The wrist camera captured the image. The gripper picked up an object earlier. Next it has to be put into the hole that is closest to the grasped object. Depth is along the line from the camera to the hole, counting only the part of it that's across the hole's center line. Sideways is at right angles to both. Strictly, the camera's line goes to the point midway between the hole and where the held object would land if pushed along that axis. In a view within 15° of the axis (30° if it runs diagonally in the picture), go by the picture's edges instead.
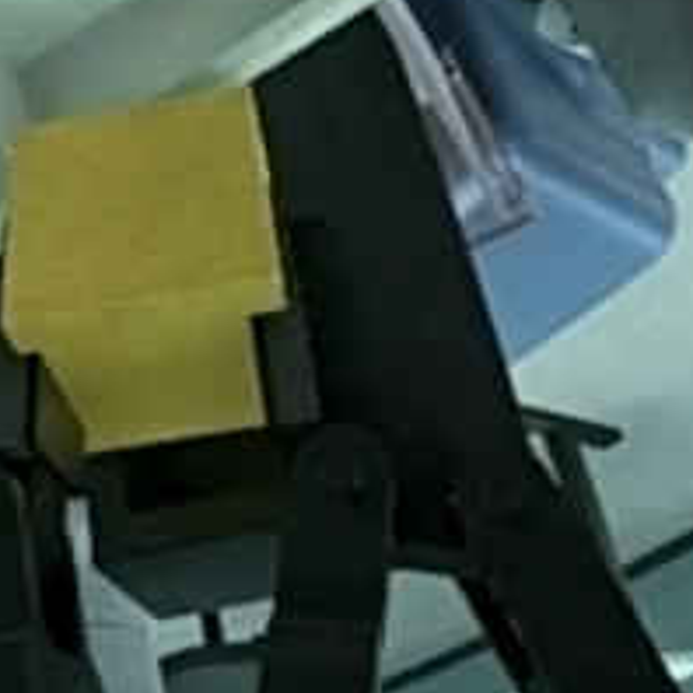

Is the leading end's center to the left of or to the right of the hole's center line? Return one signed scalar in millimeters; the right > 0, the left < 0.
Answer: 0
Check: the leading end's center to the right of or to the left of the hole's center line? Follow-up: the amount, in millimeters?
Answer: 0 mm
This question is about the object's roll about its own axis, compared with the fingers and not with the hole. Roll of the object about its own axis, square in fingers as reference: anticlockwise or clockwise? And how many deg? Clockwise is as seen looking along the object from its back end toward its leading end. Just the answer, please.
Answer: 4° anticlockwise
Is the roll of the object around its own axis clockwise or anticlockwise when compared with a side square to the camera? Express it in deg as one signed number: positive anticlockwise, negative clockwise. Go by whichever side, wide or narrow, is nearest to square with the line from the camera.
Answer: -13
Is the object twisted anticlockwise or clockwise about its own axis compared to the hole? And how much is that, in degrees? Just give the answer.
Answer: 2° clockwise
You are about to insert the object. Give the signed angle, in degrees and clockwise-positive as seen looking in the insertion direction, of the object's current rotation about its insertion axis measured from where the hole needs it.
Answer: +2°
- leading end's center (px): [184, 340]
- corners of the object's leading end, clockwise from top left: [77, 273], [280, 236], [309, 418], [80, 455]
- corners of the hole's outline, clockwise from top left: [109, 332], [301, 284], [340, 467], [128, 514]
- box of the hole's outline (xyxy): [109, 284, 340, 514]
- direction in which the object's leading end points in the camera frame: [0.15, 0.54, 0.83]
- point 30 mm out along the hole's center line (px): [170, 308]
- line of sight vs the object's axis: 35°
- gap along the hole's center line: 20 mm
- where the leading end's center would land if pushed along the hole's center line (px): [214, 395]
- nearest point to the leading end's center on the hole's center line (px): [188, 341]
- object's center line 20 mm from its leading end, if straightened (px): [147, 272]
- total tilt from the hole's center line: 5°
